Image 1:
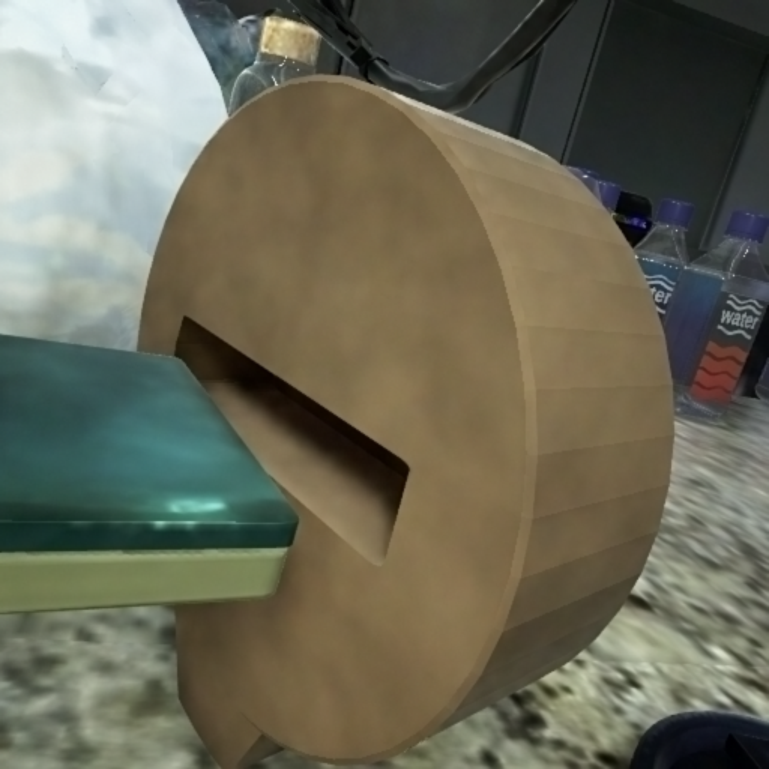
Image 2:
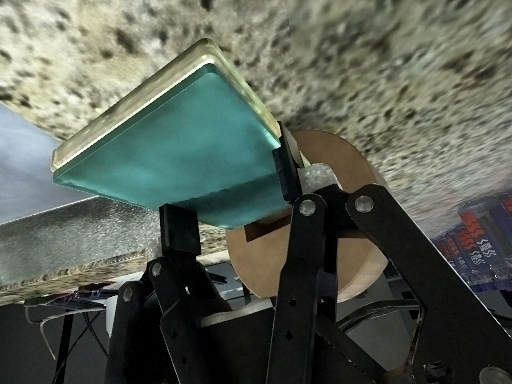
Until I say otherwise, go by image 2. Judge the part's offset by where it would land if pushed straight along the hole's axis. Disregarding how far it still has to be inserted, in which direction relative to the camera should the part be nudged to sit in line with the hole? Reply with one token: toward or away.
toward

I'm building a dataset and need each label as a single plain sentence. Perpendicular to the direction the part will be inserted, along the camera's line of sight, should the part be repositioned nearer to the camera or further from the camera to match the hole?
It should be repositioned nearer to the camera.

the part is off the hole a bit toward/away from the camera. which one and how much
away, 5 mm

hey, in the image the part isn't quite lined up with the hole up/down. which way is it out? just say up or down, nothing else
up

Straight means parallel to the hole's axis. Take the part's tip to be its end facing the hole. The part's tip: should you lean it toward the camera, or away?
toward

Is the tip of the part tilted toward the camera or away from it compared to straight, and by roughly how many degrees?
Away from the camera, 11°

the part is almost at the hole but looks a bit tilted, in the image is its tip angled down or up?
its tip is angled down.
